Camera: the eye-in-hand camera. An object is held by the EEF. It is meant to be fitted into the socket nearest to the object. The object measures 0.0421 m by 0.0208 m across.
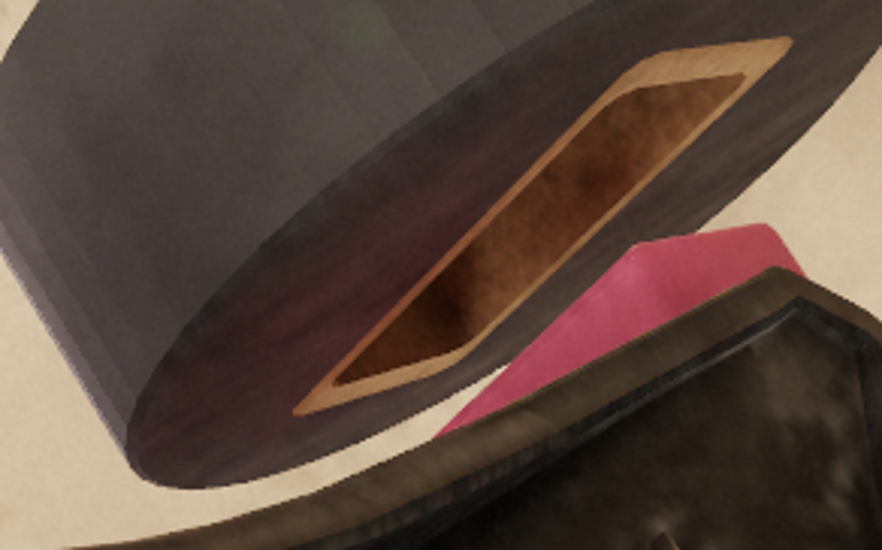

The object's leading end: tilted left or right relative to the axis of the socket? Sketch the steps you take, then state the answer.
Leading end at [554, 364]
10 mm back along its center line: [611, 460]
If it were straight, that would be at [617, 458]
The difference has a component of 6.0 px left
At about 11.61 px/mm, that's 6.0 / 11.61 = 0.5 mm
Its rear end leans asin(0.5 / 10) = 3° that way, so its leading end points right
Answer: Right
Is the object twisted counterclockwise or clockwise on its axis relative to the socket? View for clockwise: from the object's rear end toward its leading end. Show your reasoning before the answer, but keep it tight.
Across its leading end, its midline runs from [427, 481] to [706, 224]
Matched to the socket, that would run from [418, 484] to [715, 223]
So it's rolled about 3° counterclockwise
Answer: Counterclockwise
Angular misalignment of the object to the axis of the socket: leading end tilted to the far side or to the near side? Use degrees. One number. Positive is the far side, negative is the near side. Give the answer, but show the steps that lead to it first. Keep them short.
If it were straight, the object would be seen about 79° from end-on
It's seen about 75° from end-on
Its rear end leans 79 - 75 = 4° to the near side, so its leading end points to the far side
Answer: +4
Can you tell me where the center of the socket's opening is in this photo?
[531, 236]
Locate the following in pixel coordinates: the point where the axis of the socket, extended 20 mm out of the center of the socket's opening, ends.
[656, 421]
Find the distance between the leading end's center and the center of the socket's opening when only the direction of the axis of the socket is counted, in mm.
10.9
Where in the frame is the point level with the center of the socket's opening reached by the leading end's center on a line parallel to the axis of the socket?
[487, 264]
